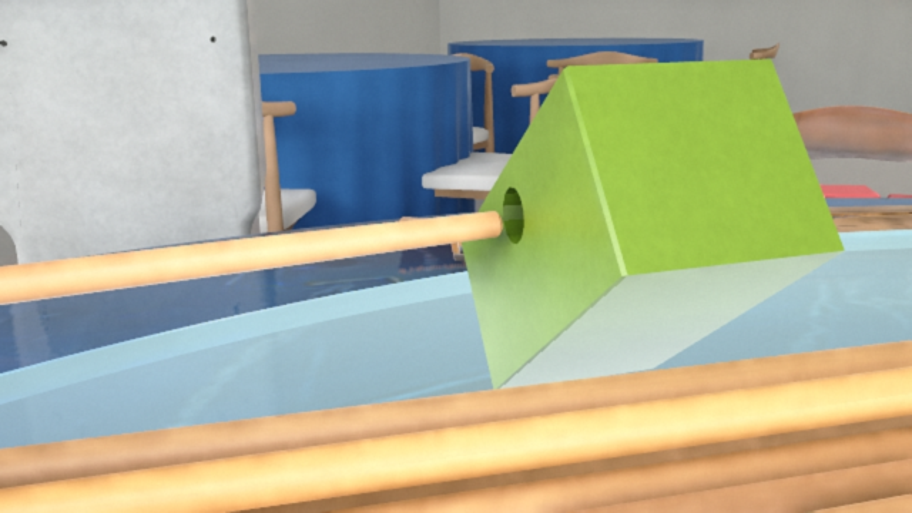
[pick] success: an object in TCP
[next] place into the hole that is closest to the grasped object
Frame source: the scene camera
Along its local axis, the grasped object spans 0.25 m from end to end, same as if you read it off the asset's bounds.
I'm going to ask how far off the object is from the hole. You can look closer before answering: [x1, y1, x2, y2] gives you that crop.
[380, 100, 570, 290]
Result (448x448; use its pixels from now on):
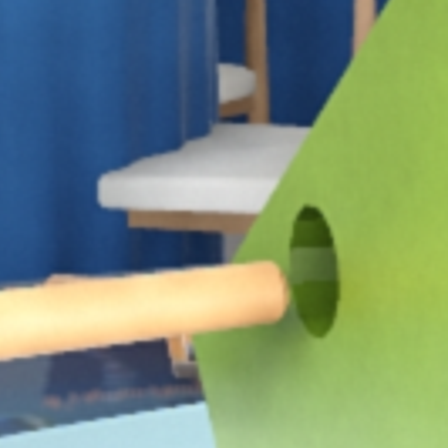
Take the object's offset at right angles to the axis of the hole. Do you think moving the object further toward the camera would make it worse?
No
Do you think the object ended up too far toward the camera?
No
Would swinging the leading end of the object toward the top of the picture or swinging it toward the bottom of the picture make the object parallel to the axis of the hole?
Down
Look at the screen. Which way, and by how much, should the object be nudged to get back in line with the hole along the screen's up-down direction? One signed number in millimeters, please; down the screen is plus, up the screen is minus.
-1.3 mm
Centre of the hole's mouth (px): (313, 271)
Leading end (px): (281, 290)
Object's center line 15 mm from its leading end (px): (109, 311)
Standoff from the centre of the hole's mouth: 1.9 mm
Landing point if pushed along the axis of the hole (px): (302, 288)
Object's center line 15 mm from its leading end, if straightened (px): (109, 305)
